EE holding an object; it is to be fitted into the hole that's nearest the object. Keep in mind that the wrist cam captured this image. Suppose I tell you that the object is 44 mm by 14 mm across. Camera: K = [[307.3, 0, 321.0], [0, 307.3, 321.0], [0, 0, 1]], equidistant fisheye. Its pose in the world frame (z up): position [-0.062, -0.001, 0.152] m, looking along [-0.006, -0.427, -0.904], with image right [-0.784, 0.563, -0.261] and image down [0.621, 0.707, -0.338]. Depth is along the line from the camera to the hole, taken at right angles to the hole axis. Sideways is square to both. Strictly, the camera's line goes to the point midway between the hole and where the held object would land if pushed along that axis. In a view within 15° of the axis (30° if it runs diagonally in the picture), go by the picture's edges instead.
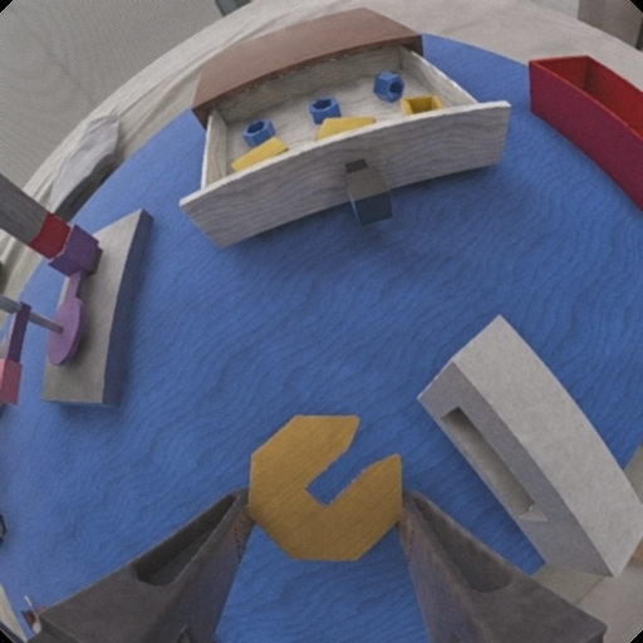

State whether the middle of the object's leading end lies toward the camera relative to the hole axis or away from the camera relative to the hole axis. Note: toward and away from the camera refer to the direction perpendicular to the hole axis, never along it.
away
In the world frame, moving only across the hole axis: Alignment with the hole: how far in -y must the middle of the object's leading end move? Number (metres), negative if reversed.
-0.0304
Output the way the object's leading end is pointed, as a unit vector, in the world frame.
[-0.95, -0.17, -0.27]
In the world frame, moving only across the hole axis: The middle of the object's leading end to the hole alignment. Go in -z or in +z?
+z
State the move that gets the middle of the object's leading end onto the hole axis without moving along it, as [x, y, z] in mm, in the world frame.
[-4.0, 30.4, 13.7]
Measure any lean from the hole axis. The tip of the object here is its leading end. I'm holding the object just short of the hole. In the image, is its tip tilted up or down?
Up
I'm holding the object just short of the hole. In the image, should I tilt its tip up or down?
Down
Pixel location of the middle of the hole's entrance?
[494, 469]
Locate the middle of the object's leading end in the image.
[375, 439]
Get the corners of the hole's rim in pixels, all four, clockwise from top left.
[440, 418], [458, 405], [549, 521], [520, 519]
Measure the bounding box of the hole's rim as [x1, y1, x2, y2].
[440, 405, 549, 521]
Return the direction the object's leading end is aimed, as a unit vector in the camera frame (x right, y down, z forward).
[0.72, -0.62, 0.32]
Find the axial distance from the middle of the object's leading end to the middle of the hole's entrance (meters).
0.0187 m
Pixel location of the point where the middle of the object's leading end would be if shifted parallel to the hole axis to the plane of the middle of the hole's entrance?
[419, 405]
